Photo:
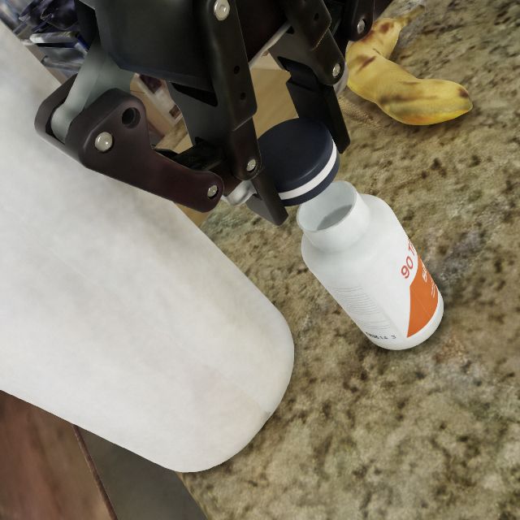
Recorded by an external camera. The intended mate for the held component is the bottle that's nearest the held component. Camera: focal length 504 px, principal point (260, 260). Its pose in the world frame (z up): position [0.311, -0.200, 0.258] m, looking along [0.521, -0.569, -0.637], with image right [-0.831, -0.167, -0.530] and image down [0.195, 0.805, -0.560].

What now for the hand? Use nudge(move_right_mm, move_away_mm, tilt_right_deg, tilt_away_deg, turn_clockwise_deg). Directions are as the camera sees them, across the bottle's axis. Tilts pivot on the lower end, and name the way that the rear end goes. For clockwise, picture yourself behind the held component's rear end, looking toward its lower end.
nudge(1.3, -3.0, -5, 7, 0)
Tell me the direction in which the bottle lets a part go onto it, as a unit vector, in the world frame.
[0.00, 0.00, -1.00]
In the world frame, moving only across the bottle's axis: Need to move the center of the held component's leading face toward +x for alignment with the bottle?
No
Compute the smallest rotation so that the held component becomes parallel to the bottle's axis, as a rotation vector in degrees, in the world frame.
[3, 8, 0]
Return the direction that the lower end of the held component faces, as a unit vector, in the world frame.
[0.13, -0.06, -0.99]
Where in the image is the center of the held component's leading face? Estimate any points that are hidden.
(297, 172)
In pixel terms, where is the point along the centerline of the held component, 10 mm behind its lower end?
(289, 156)
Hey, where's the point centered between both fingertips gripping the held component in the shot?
(299, 178)
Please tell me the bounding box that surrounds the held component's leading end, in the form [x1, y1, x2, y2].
[257, 139, 340, 207]
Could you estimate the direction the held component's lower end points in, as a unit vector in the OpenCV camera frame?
[0.42, 0.53, 0.73]
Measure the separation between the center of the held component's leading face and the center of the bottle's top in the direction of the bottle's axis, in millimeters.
23.1 mm
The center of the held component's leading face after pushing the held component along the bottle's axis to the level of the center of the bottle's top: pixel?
(321, 204)
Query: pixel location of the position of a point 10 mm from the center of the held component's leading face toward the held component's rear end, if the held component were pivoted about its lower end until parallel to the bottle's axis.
(286, 156)
